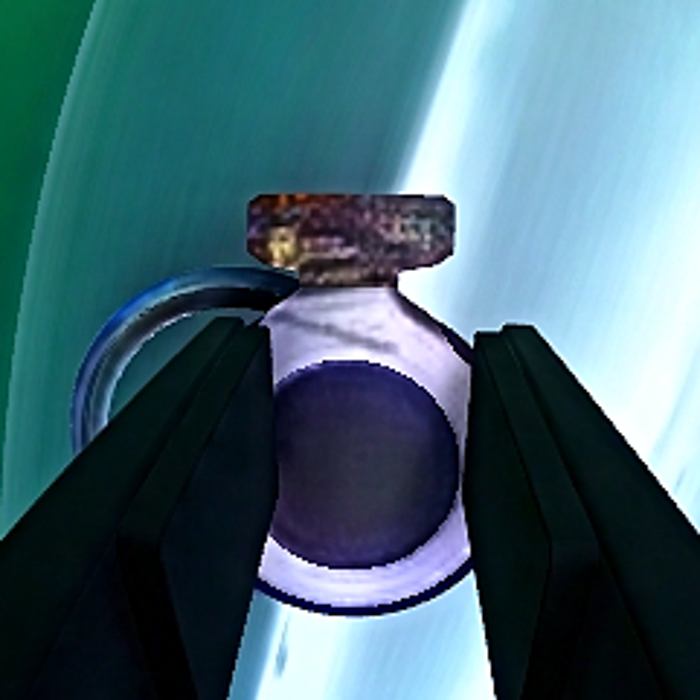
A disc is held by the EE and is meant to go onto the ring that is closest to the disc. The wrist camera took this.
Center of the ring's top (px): x=231, y=449
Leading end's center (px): x=348, y=412
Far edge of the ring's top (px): x=207, y=596
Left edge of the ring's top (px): x=66, y=409
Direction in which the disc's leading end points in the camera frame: [-0.05, -0.24, 0.97]
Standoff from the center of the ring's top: 5.2 mm
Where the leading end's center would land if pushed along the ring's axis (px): x=348, y=401
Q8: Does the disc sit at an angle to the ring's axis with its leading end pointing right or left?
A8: Right
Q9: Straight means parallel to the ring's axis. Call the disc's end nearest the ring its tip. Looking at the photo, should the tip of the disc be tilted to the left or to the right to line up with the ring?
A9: To the left.
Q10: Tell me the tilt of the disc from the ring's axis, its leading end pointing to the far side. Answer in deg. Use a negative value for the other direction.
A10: 1
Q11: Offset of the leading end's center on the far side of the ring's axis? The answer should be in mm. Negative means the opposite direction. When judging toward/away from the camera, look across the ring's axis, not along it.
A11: -10.4
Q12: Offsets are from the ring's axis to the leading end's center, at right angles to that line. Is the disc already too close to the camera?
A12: Yes
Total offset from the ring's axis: 17.5 mm
